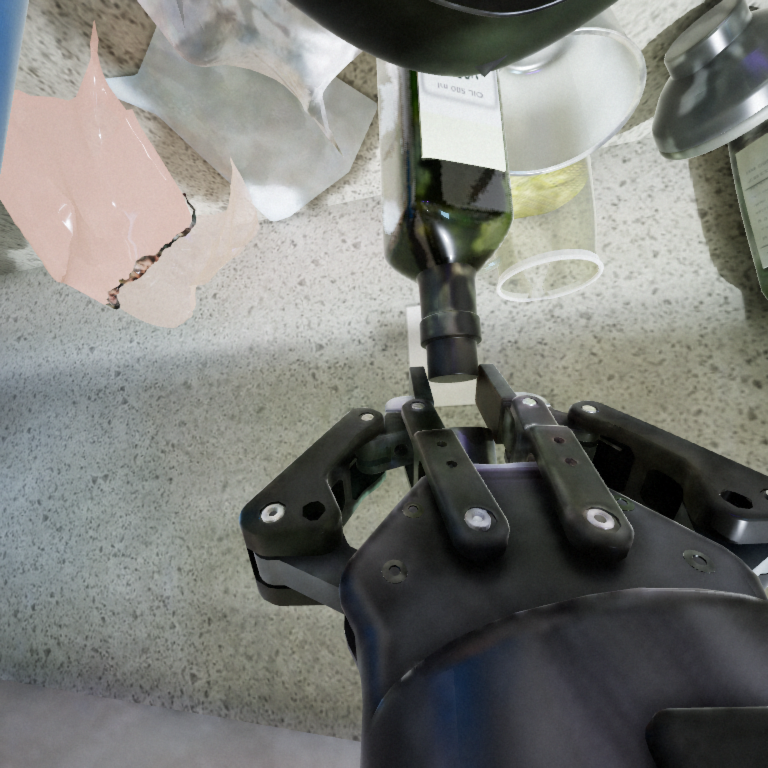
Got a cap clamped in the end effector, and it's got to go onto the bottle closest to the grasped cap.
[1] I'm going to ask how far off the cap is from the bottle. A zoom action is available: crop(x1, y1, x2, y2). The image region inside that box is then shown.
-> crop(390, 340, 510, 460)
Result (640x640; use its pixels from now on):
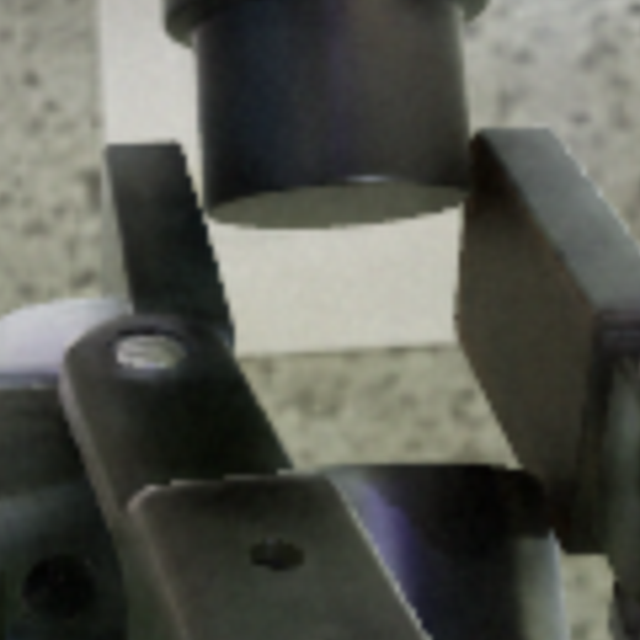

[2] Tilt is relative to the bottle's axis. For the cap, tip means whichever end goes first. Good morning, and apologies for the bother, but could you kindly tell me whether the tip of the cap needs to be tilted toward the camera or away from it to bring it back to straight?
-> Toward

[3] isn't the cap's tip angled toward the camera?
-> no

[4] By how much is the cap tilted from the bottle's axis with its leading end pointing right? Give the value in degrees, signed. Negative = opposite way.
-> -1

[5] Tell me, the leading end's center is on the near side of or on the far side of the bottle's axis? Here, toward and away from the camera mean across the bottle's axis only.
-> near side
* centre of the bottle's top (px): (337, 208)
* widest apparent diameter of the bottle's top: 274 px
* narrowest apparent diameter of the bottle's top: 46 px
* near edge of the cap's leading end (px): (359, 460)
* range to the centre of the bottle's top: 17.5 cm
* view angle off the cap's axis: 81°
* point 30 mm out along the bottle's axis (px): (360, 538)
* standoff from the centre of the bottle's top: 26.1 mm
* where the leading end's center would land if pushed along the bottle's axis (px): (339, 184)
